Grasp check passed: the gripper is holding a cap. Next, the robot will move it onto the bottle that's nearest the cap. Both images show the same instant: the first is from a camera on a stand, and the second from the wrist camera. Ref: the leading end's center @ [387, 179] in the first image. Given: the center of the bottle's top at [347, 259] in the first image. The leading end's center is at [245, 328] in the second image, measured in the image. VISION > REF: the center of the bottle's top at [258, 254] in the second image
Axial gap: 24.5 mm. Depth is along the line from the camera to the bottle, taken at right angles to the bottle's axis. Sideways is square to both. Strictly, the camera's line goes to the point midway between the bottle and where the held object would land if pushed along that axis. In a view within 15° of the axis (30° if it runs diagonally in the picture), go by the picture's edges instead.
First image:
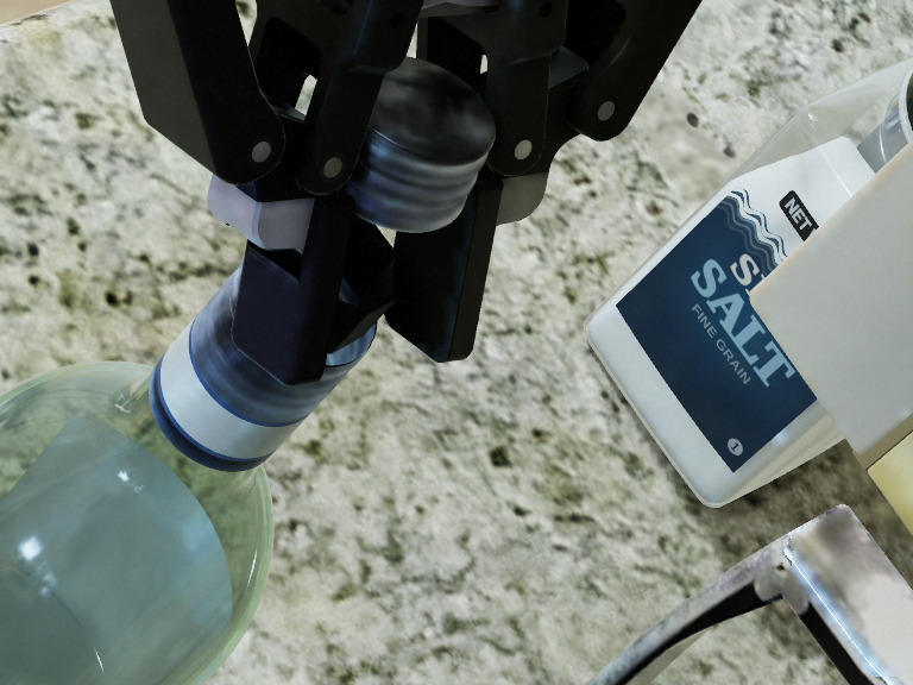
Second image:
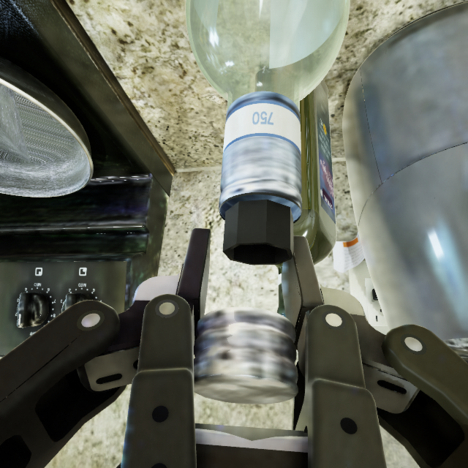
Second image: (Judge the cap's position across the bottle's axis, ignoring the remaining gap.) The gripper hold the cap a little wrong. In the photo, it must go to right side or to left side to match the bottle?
Right side
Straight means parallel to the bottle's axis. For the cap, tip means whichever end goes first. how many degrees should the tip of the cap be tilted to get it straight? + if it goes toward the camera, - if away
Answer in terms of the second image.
+16°
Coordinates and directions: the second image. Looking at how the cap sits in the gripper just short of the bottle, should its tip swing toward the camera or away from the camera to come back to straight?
Its tip should swing 16° toward the camera.
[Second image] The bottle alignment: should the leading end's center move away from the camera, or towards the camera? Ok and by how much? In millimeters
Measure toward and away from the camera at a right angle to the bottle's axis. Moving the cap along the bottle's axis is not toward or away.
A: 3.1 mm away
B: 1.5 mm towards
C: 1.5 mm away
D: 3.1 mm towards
A
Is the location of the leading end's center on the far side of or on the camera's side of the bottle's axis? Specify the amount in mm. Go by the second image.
3.1 mm to the camera's side
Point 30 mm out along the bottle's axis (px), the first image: [422, 175]
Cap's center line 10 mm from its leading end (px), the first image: [405, 139]
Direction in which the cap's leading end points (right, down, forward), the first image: [-0.35, 0.71, 0.61]
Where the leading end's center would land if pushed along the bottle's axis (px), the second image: [248, 251]
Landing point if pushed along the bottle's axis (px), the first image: [326, 248]
